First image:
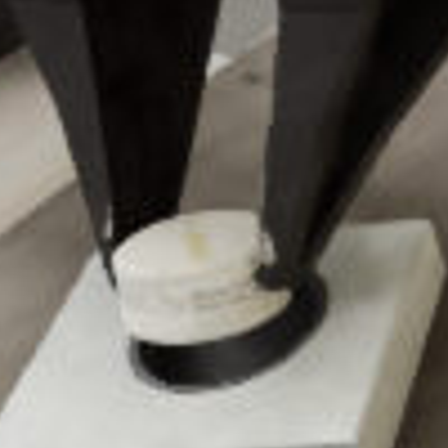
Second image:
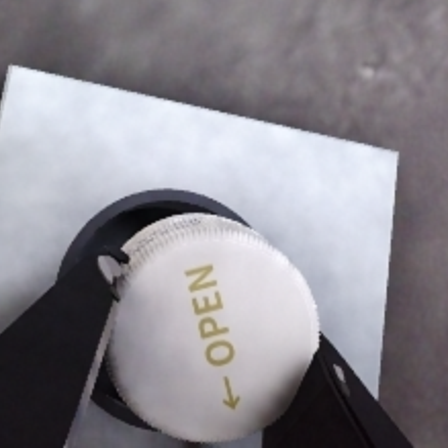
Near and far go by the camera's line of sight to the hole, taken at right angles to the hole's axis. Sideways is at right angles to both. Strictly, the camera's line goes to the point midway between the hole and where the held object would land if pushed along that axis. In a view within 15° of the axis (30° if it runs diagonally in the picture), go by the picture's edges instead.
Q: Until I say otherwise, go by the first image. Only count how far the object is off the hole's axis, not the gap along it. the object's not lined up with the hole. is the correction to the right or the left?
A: to the right

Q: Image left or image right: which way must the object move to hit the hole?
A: Image right

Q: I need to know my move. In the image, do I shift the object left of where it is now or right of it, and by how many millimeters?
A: Right of it, 2.1 mm

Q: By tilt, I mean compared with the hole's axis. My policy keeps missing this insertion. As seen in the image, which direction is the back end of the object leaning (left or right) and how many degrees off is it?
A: Right, 12 degrees

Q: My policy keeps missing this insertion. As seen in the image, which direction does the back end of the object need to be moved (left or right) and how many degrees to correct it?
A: Left, 12 degrees

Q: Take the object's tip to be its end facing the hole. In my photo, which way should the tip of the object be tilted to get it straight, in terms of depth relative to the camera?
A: Away from the camera

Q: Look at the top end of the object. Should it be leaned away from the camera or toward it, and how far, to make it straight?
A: Toward the camera, 11 degrees
